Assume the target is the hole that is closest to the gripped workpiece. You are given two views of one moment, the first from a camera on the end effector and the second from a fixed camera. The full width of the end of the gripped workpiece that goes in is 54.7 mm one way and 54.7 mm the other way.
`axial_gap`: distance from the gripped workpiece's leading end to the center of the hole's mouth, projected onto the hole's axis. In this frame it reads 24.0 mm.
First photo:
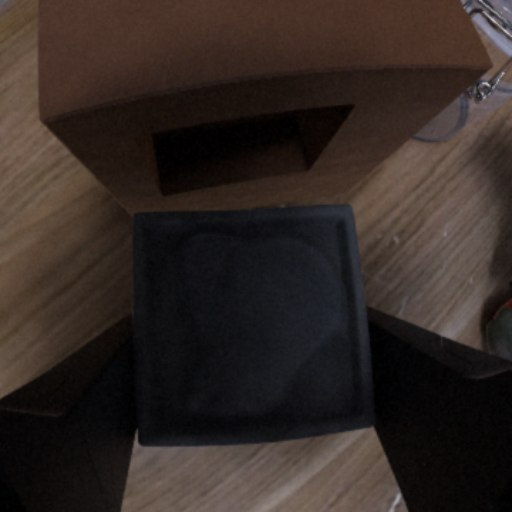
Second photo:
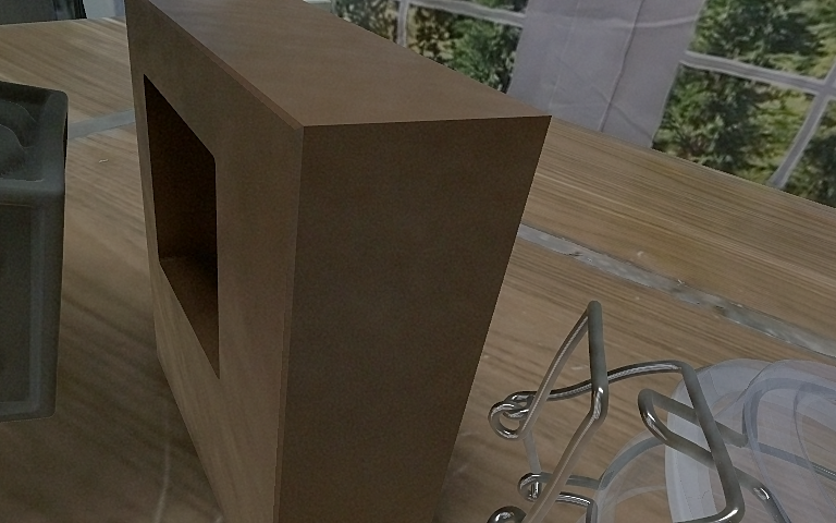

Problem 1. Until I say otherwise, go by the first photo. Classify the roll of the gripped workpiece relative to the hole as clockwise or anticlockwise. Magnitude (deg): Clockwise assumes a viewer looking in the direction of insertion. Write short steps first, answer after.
Across its leading end, its midline runs from [148, 243] to [325, 235]
Matched to the hole, that would run from [148, 244] to [325, 235]
So it's rolled about 1° clockwise
Answer: clockwise, 1°

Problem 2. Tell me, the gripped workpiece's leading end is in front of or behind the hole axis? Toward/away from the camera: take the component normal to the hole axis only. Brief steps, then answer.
The first photo: leading end at [238, 239], hole at [241, 156]
The second photo: leading end at [63, 245], hole at [180, 222]
Let g be the gap along the axis, d the offset away from the first photo's camera, and s the offset to the right in the first photo
s ≈ -6.2 mm
In the first photo it looks 24.1 mm out along the axis: 0.94 g + 0.33 d + 0.01 s = 24.1
In the second photo it looks 1.7 mm across the axis (down is positive): 0.92 d + 0.39 s = 1.7
Solving: g = 24.1 mm, d = 4.5 mm
Answer: behind

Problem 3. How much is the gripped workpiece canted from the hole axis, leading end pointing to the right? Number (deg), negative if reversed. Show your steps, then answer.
Leading end at [238, 239]
50 mm back along its center line: [248, 408]
If it were straight, that would be at [268, 400]
The difference has a component of 18.8 px to the left
At about 3.39 px/mm, that's 18.8 / 3.39 = 5.5 mm
Its back end leans asin(5.5 / 50) = 6° that way, so its leading end points to the right
Answer: +6

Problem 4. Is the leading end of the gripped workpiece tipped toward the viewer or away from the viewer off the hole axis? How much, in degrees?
away, 10°

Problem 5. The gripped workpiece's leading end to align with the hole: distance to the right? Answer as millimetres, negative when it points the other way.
+6.2
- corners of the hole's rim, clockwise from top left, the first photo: [133, 137], [356, 103], [308, 171], [162, 196]
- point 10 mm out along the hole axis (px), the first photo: [248, 187]
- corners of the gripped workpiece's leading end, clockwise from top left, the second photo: [69, 90], [67, 191], [57, 420], [61, 277]
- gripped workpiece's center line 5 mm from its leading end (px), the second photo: [37, 244]
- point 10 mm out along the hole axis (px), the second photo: [134, 228]
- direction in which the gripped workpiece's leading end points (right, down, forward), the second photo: [0.84, 0.03, 0.54]
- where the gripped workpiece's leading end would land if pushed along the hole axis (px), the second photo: [174, 230]
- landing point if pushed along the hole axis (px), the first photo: [223, 165]

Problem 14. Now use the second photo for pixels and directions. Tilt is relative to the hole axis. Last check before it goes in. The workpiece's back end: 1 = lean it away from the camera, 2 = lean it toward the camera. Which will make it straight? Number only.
2
